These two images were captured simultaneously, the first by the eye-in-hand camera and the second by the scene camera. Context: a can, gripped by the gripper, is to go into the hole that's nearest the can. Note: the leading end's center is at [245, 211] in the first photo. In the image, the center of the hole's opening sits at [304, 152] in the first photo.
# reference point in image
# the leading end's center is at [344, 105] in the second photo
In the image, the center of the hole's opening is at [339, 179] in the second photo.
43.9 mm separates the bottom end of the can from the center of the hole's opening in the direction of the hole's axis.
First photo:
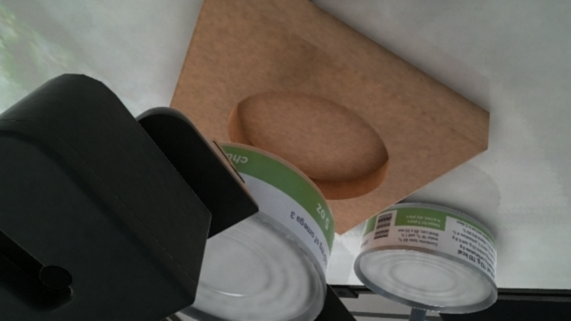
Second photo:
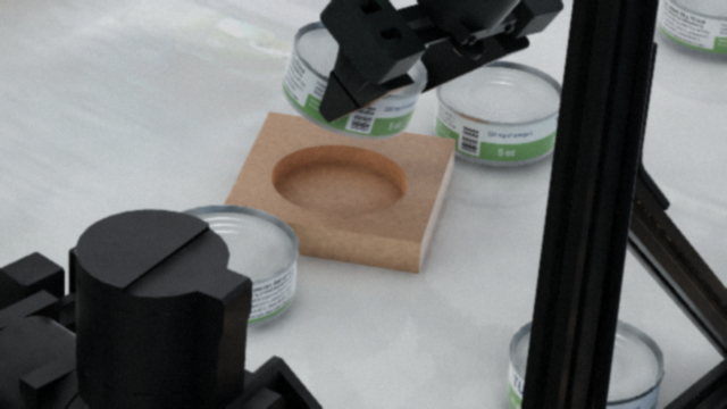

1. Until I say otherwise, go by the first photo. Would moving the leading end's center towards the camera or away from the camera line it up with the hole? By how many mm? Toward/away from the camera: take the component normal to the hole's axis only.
0.6 mm away
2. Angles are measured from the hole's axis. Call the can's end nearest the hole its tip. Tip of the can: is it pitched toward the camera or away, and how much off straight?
Away, 14°
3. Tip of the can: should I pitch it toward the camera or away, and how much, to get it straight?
Toward, 14°
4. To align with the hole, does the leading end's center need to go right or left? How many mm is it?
16.0 mm right
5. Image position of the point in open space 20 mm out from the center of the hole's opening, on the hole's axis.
[293, 183]
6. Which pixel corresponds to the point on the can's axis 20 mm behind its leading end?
[230, 245]
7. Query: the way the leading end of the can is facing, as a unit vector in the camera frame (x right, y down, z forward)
[0.24, -0.62, 0.74]
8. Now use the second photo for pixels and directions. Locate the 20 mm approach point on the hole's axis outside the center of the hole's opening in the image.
[341, 151]
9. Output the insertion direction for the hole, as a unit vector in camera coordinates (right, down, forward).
[-0.06, 0.85, 0.52]
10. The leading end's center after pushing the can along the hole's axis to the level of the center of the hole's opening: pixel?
[340, 166]
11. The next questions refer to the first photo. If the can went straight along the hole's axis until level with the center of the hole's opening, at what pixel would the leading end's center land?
[276, 139]
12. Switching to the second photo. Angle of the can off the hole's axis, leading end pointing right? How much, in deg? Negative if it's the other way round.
-14
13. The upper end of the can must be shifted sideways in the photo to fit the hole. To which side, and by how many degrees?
Left, 14°
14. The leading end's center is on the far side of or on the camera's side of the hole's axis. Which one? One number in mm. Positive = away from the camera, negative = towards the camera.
16.0
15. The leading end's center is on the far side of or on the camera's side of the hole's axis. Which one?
far side
